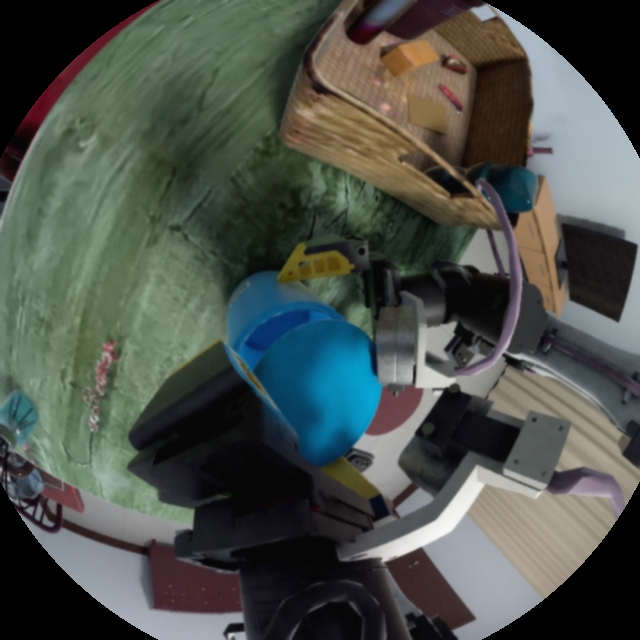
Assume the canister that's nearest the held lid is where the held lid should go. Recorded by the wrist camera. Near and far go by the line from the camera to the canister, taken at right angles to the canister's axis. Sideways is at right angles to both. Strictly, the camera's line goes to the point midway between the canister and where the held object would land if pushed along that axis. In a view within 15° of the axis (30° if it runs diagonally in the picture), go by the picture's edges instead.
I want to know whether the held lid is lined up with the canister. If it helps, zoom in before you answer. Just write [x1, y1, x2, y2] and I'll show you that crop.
[180, 220, 470, 510]
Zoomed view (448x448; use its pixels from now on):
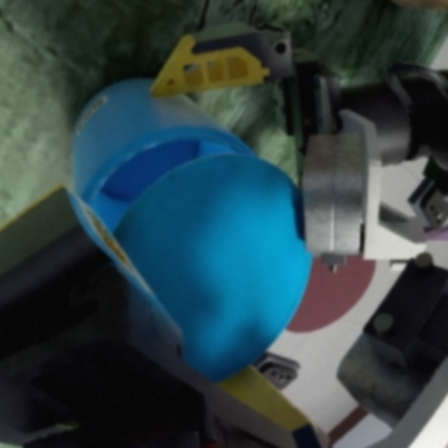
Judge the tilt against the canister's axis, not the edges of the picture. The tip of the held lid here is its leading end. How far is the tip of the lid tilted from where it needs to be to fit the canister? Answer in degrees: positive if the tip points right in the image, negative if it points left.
-18°
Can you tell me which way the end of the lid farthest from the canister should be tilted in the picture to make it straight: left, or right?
Left
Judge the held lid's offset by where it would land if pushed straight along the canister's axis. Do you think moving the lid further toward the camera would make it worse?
No
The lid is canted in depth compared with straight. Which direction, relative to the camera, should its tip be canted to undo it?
Toward the camera
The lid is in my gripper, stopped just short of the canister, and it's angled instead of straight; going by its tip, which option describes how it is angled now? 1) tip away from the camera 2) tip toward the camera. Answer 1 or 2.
1
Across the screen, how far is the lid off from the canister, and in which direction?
3.0 mm to the right
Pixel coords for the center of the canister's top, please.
(181, 228)
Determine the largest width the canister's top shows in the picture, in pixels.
193
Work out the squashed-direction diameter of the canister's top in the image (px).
158
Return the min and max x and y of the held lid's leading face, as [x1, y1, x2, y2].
[95, 152, 305, 383]
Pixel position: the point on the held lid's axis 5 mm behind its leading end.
(226, 284)
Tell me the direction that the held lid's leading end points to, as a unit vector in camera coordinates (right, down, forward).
[-0.57, -0.12, 0.81]
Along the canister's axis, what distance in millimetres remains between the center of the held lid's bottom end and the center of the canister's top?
35.1 mm
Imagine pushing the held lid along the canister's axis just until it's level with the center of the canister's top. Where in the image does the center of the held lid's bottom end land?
(191, 232)
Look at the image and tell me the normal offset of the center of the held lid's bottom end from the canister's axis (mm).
5.9
